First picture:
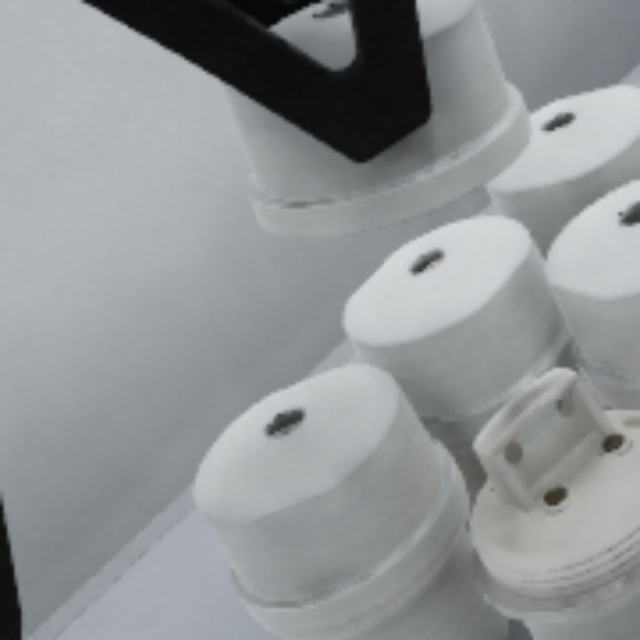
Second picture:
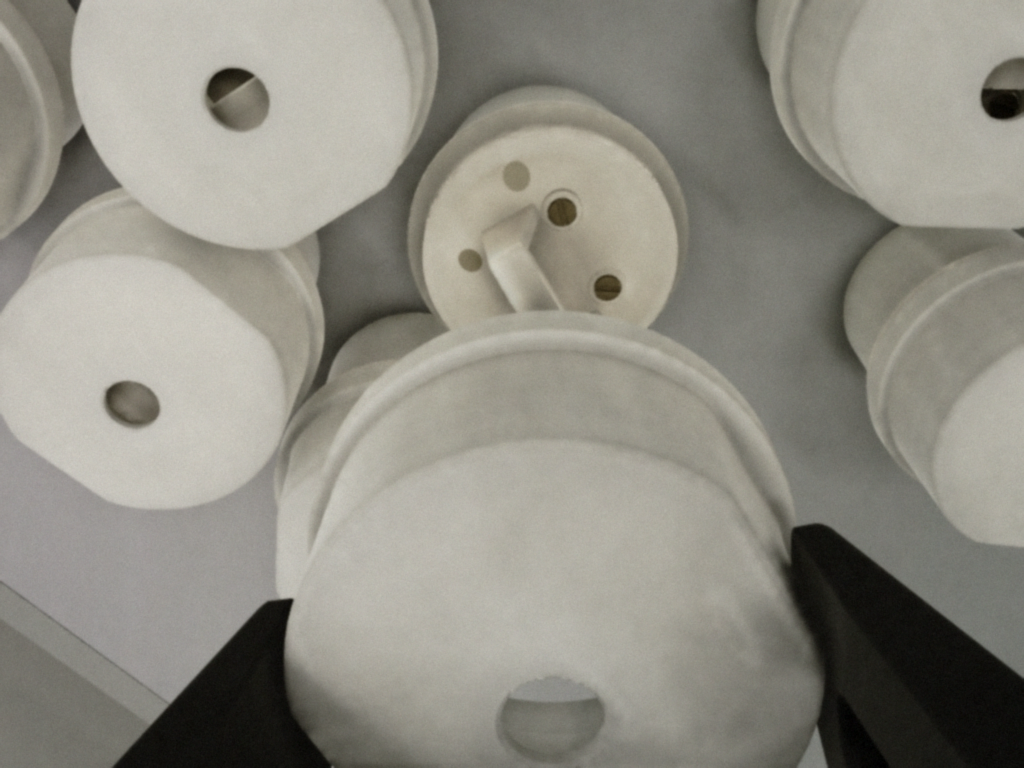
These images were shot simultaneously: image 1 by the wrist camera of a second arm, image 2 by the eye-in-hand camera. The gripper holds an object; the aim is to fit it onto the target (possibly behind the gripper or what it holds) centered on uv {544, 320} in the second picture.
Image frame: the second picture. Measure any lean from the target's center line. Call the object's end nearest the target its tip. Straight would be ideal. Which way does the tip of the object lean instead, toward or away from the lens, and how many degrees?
Away from the lens, 8°
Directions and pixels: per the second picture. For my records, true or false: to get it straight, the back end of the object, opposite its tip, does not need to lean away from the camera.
False
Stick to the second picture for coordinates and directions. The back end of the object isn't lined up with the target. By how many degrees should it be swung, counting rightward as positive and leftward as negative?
+2°
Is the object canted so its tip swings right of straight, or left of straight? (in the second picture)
Right
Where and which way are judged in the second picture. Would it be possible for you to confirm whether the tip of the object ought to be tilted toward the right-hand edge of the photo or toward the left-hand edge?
It ought to be tilted toward the left-hand edge.
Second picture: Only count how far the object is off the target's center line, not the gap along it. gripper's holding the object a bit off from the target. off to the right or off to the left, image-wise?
to the left
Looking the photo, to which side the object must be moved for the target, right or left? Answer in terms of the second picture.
Right
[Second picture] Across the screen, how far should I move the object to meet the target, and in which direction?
2 mm to the right
